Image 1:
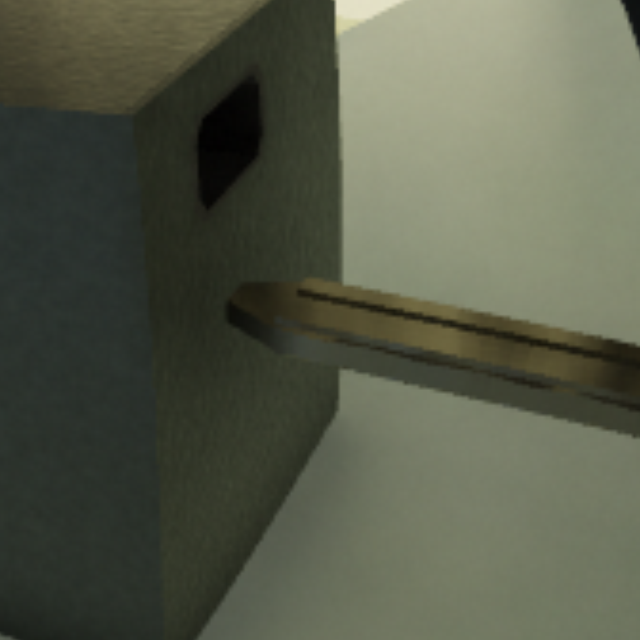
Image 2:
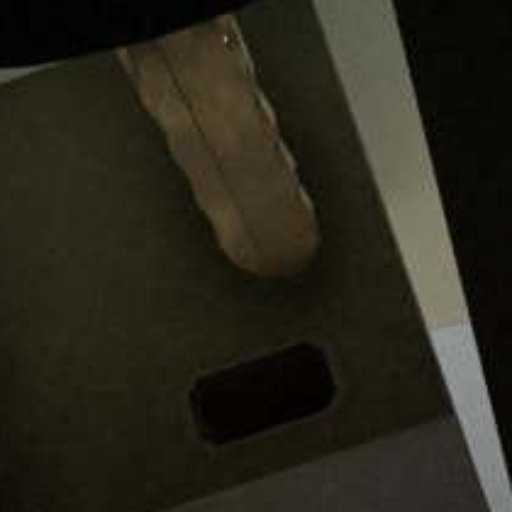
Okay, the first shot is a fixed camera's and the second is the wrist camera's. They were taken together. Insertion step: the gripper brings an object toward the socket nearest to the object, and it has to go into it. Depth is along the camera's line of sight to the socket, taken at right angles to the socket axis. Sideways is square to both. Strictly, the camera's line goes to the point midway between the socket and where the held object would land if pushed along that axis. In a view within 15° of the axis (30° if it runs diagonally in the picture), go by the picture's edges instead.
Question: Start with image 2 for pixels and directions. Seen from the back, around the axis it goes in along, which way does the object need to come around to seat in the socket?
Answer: Counterclockwise

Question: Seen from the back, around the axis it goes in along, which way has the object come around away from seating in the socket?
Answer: Clockwise

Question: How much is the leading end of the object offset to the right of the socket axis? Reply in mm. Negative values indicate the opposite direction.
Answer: 6.7

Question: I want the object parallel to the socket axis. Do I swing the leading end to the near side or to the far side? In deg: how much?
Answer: Far side, 2°

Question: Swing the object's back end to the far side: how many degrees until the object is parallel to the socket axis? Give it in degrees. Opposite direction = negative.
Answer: -2

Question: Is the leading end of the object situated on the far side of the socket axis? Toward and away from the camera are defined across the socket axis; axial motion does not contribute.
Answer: Yes

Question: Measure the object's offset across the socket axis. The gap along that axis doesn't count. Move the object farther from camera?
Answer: No
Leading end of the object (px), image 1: (234, 302)
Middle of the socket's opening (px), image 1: (231, 139)
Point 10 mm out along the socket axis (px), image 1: (372, 154)
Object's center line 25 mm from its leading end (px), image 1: (598, 381)
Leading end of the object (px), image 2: (286, 267)
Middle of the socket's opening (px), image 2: (261, 393)
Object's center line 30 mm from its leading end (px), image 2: (190, 63)
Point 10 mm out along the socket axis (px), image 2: (232, 344)
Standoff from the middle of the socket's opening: 1.8 mm
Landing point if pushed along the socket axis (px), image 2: (290, 276)
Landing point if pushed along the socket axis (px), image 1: (210, 297)

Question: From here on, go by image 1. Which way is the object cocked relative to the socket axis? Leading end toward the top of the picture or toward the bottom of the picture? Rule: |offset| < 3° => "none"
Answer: none

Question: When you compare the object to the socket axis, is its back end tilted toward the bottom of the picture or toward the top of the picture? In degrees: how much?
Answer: Down, 2°

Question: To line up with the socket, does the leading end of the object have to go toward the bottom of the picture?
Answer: No

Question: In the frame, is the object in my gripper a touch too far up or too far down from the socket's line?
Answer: down
